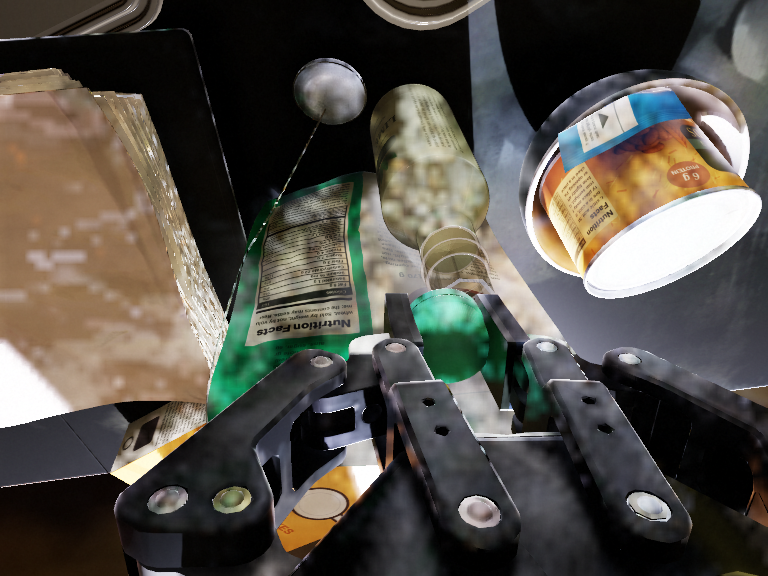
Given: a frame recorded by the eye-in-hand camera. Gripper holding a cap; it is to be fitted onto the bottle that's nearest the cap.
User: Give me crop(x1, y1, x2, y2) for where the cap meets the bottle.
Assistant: crop(340, 190, 540, 390)
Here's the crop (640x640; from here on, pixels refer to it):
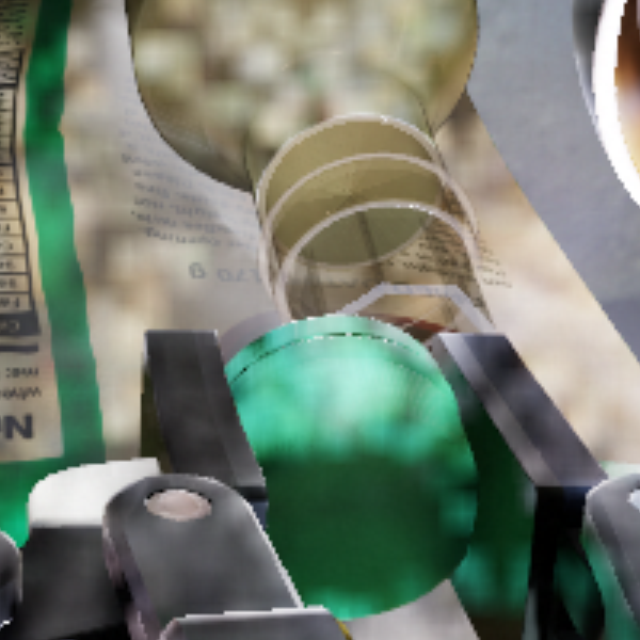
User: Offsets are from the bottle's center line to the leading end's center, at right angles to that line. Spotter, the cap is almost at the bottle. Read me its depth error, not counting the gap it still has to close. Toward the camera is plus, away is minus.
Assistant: +3.5 mm
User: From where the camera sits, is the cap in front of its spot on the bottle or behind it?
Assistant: in front
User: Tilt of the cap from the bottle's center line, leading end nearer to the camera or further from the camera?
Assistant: further
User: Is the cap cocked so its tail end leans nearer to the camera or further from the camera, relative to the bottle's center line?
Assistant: nearer
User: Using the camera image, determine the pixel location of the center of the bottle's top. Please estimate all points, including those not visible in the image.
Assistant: x=400, y=355
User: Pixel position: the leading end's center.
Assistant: x=325, y=414
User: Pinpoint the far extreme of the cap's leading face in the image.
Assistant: x=351, y=503
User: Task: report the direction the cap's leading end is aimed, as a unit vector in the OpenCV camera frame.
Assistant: [-0.06, -0.56, 0.83]
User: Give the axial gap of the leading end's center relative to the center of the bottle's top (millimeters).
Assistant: 9.5 mm
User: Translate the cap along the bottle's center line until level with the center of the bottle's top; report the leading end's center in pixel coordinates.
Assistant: x=310, y=354
